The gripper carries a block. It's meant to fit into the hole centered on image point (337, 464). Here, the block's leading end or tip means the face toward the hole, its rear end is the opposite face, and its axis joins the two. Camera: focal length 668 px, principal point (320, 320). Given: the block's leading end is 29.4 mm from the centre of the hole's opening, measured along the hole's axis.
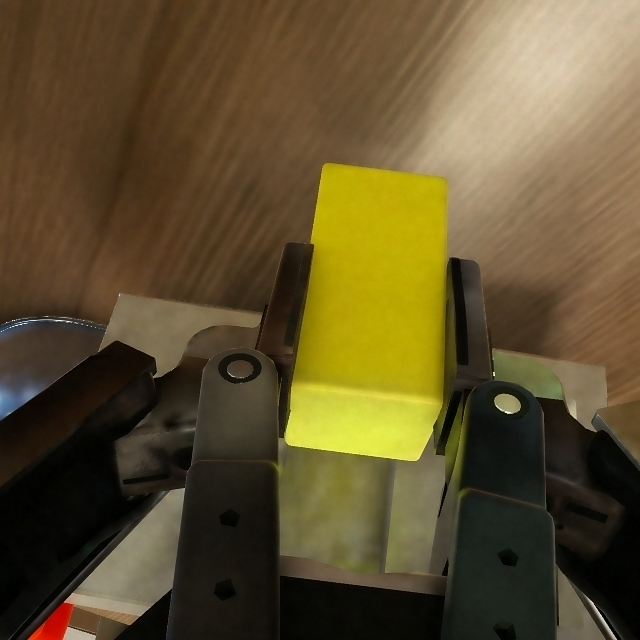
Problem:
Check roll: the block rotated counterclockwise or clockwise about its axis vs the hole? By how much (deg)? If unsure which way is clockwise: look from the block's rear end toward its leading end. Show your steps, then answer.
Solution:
Across its leading end, its midline runs from (301, 333) to (421, 348)
Matched to the hole, that would run from (302, 331) to (421, 350)
So it's rolled about 3° counterclockwise
=> Counterclockwise, 3°
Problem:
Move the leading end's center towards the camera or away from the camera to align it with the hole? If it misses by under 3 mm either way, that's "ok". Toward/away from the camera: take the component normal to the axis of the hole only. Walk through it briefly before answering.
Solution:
Leading end at (361, 341), hole at (337, 464)
Gap along the axis ≈ 29.4 mm
Pushed straight in, it lands at (353, 390)
Its miss has a component of 76.2 px away from the camera
Scale that way ≈ 3.43 px/mm
Offset = 76.2 / 3.43 = 22.2 mm
=> Towards
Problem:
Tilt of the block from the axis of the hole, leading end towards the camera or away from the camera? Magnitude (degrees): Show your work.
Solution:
Leading end at (361, 341)
20 mm back along its center line: (371, 293)
If it were straight, that would be at (369, 297)
The difference has a component of 5.1 px away from the camera
At about 3.84 px/mm, that's 5.1 / 3.84 = 1.3 mm
Its rear end leans asin(1.3 / 20) = 4° that way, so its leading end points towards the camera
=> Towards, 4°
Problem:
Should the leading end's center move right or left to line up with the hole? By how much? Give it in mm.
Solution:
Left, 0.9 mm
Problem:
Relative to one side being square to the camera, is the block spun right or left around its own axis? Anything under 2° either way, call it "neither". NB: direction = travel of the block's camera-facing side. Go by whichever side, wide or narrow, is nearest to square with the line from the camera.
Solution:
Right
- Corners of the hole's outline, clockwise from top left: (300, 356), (405, 372), (382, 594), (258, 573)
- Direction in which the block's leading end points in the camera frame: [-0.05, 0.55, 0.83]
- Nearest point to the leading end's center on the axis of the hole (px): (344, 424)
